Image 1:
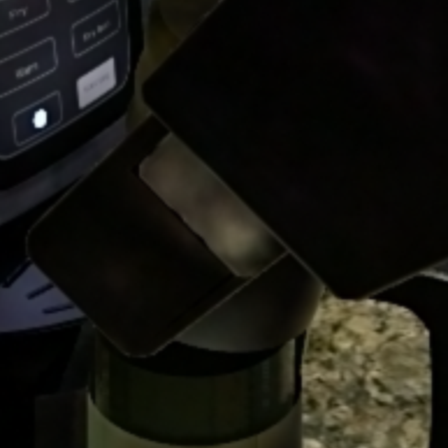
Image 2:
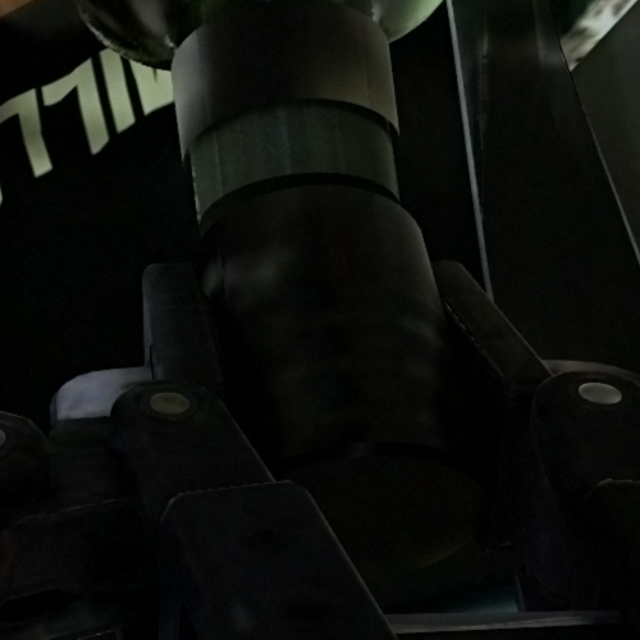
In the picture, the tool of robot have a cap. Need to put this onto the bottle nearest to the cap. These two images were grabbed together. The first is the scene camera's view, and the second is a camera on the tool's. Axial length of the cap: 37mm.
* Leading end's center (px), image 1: x=206, y=275
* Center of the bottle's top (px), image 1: x=193, y=317
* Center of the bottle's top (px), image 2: x=299, y=222
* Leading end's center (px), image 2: x=306, y=264
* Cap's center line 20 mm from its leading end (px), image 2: x=330, y=391
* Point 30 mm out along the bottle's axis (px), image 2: x=325, y=436
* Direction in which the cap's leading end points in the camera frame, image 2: [-0.01, -0.71, 0.71]
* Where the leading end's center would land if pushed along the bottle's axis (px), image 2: x=300, y=215
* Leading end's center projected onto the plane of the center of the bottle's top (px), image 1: x=206, y=320

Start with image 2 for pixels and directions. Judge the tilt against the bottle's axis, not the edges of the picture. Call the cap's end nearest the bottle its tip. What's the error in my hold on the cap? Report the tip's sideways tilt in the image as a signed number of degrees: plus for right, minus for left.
-3°

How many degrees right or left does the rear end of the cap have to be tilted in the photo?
3° left.

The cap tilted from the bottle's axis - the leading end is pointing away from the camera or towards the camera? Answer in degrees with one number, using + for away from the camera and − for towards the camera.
14

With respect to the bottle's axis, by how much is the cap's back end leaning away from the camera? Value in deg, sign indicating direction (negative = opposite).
-14

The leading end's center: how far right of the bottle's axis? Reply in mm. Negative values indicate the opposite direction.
0.3

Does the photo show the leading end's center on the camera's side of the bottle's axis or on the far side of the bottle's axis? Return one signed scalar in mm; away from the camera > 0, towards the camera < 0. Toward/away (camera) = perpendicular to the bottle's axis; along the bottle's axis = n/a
-1.9

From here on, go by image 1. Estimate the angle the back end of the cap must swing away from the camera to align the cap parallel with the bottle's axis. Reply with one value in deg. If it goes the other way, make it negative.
5
